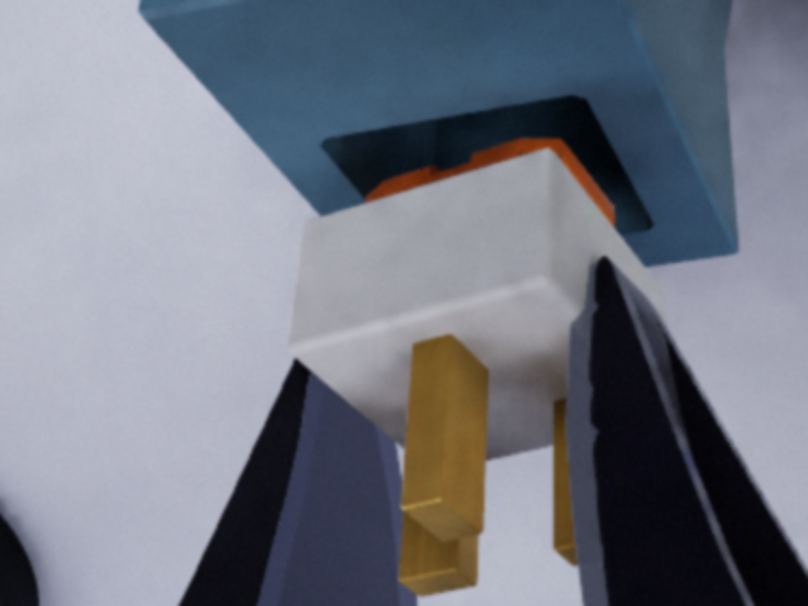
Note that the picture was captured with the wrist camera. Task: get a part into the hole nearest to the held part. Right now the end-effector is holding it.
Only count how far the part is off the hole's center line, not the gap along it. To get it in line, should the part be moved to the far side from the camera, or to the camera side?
To the far side from the camera, 3.4 mm.

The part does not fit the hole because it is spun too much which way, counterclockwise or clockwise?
counterclockwise

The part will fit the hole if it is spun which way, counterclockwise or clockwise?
clockwise

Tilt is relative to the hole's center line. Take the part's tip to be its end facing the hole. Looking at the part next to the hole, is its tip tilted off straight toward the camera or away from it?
Its tip is tilted off away from the camera.

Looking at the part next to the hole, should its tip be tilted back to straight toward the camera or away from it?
Its tip should be tilted back toward the camera.

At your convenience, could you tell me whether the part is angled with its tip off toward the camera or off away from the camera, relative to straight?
Away
